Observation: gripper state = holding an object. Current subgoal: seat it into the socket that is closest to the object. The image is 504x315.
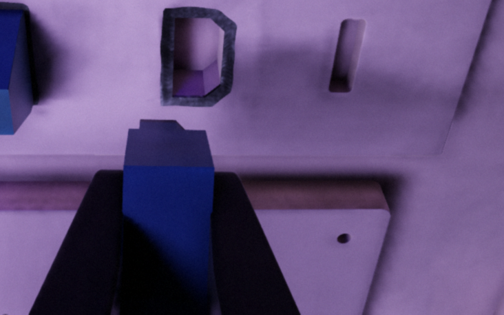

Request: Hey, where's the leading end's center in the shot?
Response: [164, 170]

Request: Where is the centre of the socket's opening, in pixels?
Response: [198, 59]

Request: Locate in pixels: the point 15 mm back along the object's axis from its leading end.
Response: [165, 208]

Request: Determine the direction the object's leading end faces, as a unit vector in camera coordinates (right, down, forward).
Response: [-0.07, -0.17, 0.98]

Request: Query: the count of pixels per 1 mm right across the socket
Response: 5.2

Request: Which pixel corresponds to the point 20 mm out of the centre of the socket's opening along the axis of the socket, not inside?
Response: [203, 127]

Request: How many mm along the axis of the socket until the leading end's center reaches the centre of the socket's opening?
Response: 24 mm

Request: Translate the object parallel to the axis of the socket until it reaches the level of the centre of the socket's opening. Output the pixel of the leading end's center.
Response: [163, 83]

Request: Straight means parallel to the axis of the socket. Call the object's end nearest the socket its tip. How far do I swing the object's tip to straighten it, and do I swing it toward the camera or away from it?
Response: 23°, toward the camera

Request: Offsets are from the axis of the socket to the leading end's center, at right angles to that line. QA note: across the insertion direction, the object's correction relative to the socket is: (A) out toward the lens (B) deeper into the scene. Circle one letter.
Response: A

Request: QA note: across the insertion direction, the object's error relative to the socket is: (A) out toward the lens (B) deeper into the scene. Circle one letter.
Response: B

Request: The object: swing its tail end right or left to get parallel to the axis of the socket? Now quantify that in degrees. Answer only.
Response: Left, 1°

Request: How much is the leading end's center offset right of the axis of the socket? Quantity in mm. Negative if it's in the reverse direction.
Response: -7

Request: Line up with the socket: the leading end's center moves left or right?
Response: Right
